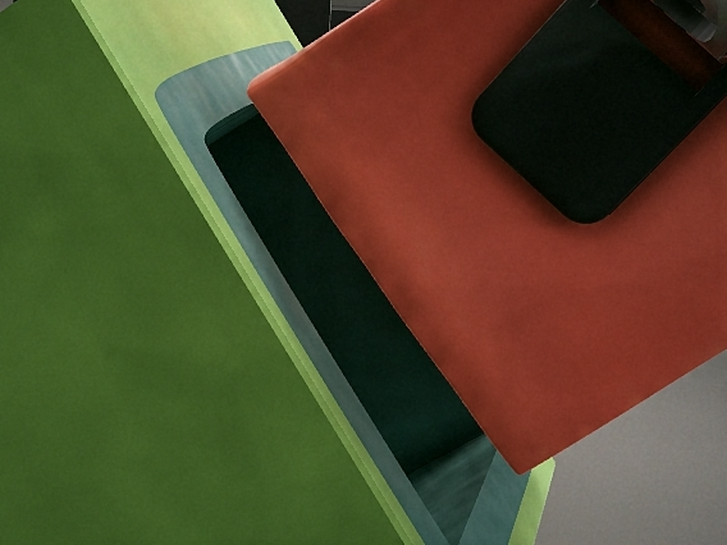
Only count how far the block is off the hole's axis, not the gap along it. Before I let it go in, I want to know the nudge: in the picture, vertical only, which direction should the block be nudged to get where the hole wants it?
Down

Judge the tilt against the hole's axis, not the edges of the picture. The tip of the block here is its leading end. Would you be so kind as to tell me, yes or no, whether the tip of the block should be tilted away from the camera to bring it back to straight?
Yes

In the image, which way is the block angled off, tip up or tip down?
Tip down

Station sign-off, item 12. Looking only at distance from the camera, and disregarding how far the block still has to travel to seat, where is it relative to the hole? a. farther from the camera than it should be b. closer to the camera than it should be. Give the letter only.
a
